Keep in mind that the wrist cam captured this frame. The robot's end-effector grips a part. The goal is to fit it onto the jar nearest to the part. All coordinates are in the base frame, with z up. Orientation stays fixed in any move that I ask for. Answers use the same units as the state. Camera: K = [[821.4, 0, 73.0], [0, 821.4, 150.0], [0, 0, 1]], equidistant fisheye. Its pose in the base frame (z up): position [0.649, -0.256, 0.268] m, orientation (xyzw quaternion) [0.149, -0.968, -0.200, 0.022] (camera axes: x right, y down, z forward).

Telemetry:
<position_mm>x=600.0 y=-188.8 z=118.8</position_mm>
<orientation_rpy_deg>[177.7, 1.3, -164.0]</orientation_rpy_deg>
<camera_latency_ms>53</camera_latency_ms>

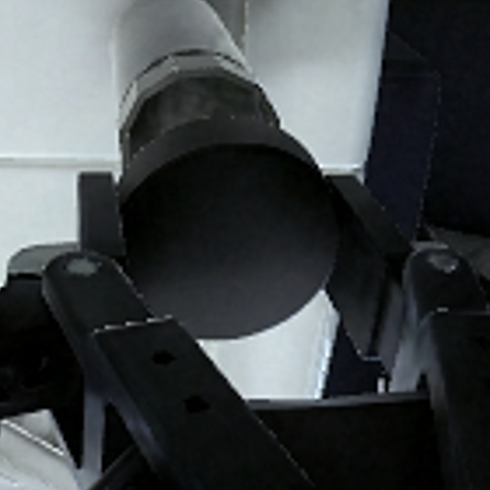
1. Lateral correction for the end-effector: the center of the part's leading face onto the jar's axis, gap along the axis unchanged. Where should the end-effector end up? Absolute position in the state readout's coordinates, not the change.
x=600.1 y=-190.5 z=118.8
